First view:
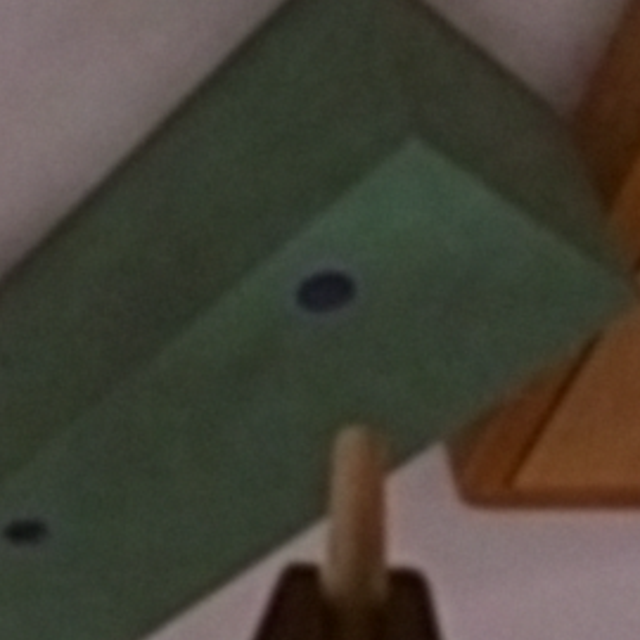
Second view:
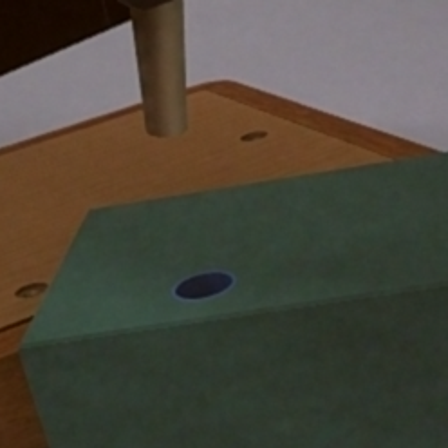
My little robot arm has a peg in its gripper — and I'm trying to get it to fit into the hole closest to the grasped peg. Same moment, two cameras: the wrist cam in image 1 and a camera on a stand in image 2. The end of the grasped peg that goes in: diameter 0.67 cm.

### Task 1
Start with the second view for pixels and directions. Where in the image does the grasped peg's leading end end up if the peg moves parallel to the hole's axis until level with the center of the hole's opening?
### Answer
(203, 284)
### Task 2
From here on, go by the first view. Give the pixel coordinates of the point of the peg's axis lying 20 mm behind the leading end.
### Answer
(353, 624)
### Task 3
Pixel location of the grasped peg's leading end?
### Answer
(360, 440)
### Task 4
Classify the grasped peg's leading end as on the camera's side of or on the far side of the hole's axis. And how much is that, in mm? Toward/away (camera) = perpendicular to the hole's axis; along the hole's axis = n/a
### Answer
Far side, 0.2 mm
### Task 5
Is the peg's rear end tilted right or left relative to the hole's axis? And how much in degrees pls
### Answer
Left, 12°
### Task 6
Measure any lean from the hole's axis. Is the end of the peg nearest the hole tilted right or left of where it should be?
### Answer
right
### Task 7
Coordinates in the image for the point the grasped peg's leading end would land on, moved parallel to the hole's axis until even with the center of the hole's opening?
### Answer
(328, 293)
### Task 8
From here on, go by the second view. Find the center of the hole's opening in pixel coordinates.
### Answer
(203, 285)
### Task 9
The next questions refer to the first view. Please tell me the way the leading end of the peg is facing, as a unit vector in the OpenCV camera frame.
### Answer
[0.08, -0.71, 0.70]
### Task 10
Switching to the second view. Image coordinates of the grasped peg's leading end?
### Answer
(166, 128)
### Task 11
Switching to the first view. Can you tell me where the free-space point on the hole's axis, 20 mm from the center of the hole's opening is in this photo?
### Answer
(356, 432)
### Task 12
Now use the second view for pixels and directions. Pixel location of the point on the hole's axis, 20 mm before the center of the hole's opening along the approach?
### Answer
(168, 135)
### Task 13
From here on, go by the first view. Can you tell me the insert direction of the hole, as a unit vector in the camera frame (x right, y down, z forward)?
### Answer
[-0.14, -0.69, 0.71]
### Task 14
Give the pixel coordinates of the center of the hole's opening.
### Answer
(326, 292)
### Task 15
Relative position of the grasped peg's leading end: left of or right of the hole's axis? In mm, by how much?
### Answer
Right, 0.2 mm
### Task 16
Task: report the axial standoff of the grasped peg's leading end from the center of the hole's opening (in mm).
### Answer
20.9 mm
